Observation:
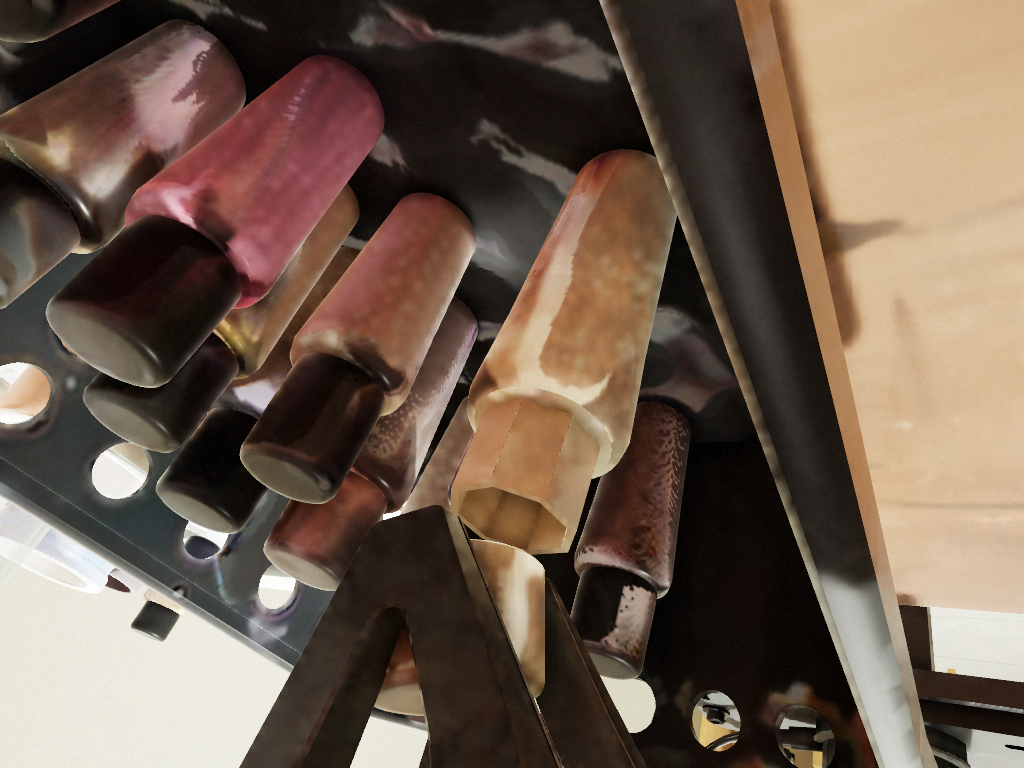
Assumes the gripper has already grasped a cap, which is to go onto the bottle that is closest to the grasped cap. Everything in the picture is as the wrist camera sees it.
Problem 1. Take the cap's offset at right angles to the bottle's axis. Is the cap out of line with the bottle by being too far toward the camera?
No

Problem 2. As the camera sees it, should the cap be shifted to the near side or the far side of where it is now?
the near side

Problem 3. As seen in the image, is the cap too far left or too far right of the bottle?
Too far left

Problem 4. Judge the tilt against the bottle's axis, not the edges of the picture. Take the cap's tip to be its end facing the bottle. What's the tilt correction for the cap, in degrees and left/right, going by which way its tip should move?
18° right

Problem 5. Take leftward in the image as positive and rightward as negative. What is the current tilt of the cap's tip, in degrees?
18°
